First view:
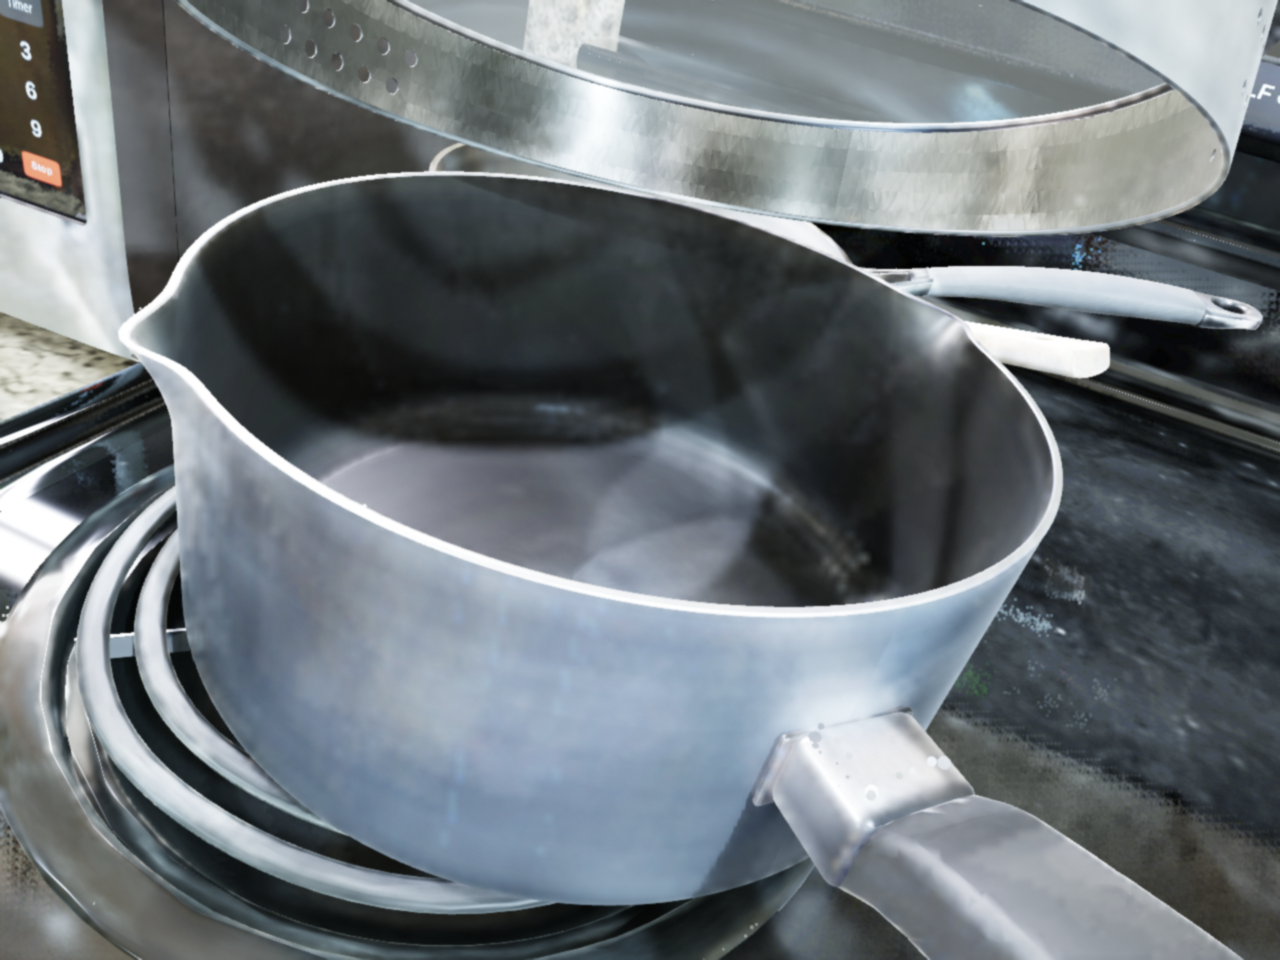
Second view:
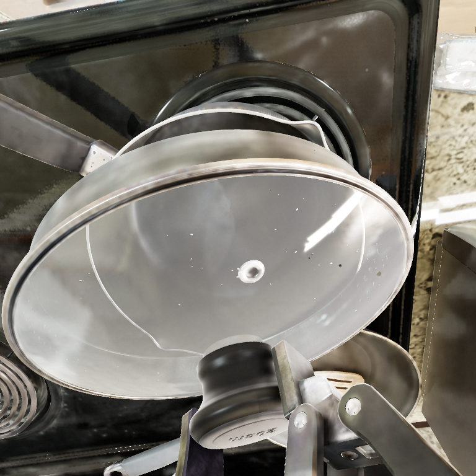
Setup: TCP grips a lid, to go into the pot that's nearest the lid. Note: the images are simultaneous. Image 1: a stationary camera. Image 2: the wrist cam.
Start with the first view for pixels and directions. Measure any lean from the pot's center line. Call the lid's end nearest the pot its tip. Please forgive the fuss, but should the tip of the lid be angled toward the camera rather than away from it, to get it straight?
No
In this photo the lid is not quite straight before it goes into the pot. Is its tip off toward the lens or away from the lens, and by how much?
Toward the lens, 24°
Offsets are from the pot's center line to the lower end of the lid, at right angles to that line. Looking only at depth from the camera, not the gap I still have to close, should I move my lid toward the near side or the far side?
Toward the far side.
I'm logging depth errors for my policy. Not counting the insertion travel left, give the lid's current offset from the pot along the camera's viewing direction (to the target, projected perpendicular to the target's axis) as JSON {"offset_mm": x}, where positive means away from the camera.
{"offset_mm": -8.9}
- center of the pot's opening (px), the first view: (635, 325)
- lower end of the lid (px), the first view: (680, 131)
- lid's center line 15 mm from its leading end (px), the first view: (696, 55)
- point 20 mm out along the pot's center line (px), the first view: (653, 246)
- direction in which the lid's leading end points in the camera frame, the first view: [-0.20, 0.97, 0.14]
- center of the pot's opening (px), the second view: (227, 254)
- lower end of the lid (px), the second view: (218, 280)
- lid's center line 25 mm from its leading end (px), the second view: (226, 317)
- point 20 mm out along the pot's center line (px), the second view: (226, 267)
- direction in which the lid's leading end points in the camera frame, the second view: [-0.22, -0.72, 0.66]
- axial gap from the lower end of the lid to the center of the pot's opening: 48.0 mm
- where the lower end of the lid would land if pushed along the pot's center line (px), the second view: (221, 244)
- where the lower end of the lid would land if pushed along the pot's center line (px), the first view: (633, 341)
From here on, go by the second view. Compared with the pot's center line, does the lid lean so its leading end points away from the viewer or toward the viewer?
toward
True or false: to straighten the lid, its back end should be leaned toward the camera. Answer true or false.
true
